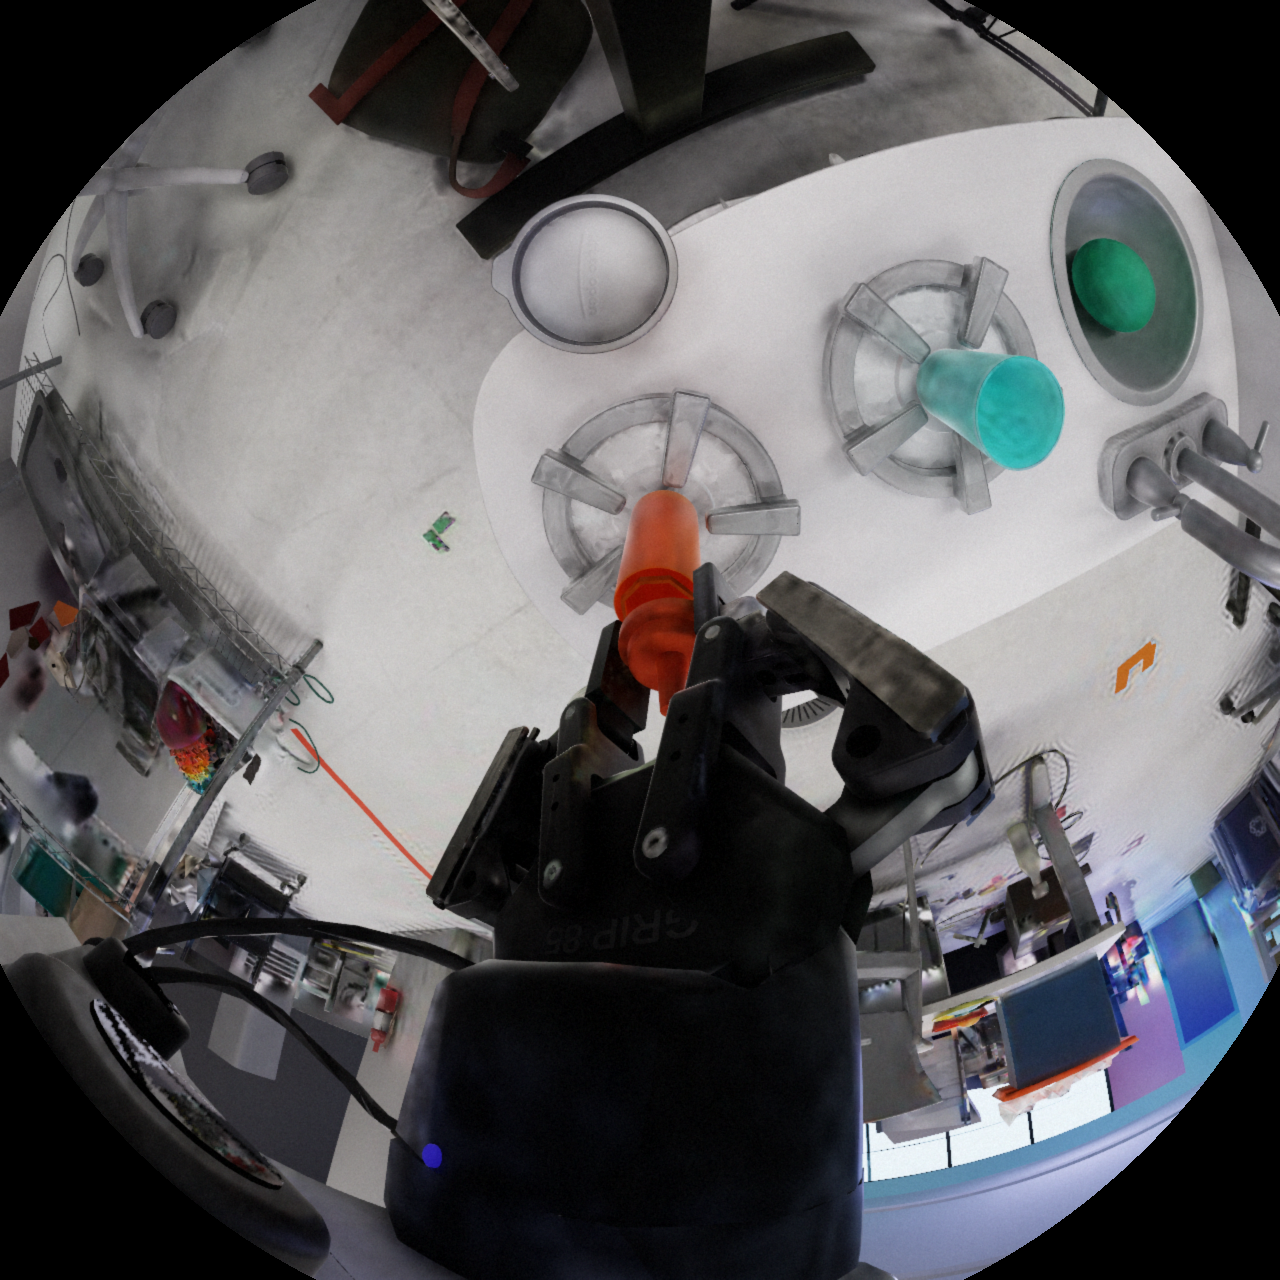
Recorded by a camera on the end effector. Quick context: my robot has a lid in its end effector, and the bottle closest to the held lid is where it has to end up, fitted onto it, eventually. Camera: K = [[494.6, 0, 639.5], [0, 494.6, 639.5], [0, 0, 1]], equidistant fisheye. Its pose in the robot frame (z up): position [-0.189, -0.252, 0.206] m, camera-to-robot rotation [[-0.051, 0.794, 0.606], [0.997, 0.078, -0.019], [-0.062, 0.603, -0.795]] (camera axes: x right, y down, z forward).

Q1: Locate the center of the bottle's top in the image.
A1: [658, 611]

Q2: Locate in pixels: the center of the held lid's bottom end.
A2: [672, 638]

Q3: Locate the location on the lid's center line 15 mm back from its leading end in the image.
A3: [672, 670]

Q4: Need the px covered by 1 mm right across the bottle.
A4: 2.6

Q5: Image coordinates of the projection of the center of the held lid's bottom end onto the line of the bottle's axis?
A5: [655, 655]

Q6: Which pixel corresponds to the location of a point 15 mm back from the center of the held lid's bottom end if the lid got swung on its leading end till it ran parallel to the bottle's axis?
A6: [672, 668]

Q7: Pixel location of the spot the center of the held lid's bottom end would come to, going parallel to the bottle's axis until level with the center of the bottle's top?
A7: [673, 595]

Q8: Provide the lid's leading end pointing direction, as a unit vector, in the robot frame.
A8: [-0.06, -0.01, -1.00]

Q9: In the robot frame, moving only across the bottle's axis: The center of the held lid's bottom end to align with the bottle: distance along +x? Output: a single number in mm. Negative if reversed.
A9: 8

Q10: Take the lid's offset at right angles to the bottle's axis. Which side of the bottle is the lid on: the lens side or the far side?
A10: the lens side

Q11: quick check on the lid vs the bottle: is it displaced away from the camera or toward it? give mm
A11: toward the camera, 7 mm

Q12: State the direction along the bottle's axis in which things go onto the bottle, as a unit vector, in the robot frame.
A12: [0.00, 0.00, -1.00]

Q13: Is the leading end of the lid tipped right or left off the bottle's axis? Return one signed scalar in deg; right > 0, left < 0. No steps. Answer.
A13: 0

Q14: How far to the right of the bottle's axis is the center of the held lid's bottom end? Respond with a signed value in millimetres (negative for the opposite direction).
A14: 5

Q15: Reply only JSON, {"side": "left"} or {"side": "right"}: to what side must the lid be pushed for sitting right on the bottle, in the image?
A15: {"side": "left"}

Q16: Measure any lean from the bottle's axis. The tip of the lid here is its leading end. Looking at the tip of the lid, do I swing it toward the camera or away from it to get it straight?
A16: Away

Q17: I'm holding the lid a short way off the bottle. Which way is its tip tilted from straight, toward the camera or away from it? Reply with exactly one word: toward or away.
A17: toward

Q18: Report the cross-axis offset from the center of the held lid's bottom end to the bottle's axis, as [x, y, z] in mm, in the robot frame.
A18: [7.8, -5.1, 0.0]
